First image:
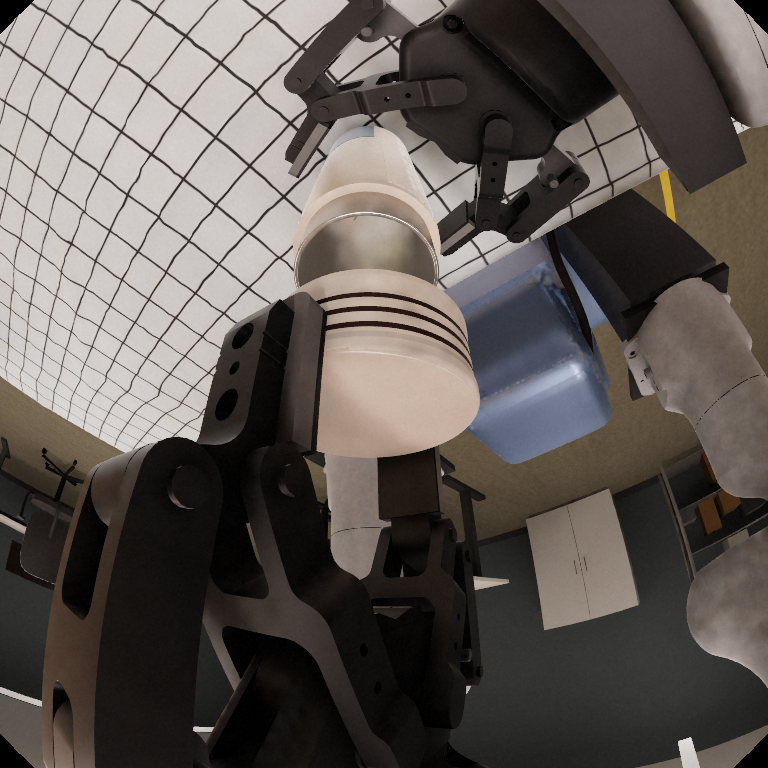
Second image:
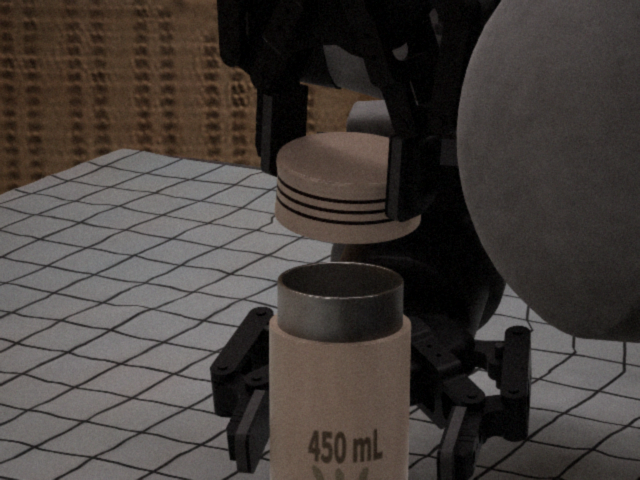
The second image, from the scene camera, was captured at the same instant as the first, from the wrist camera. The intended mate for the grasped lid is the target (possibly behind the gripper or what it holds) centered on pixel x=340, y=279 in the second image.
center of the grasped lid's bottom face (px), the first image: (368, 344)
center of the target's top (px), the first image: (366, 278)
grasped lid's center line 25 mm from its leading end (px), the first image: (368, 413)
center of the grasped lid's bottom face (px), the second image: (347, 215)
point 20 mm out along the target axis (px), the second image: (340, 235)
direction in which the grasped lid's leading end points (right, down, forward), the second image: [-0.04, 0.92, 0.39]
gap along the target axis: 30.3 mm
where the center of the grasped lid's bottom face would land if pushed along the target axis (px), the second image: (347, 282)
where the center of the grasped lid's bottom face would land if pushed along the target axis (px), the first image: (368, 290)
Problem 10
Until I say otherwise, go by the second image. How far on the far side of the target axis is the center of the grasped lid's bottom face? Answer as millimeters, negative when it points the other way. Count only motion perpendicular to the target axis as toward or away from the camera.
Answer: -4.9
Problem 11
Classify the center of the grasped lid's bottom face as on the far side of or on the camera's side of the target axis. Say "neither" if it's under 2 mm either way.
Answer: camera's side
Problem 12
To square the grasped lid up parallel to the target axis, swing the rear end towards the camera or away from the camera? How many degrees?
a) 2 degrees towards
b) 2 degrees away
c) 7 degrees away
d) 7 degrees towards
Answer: c
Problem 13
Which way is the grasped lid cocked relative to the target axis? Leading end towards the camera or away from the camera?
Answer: away
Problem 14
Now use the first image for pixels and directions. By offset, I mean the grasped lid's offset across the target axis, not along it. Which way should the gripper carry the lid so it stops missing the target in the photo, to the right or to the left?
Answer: It should carry it to the left.
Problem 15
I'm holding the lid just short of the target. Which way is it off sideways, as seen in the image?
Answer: Right.
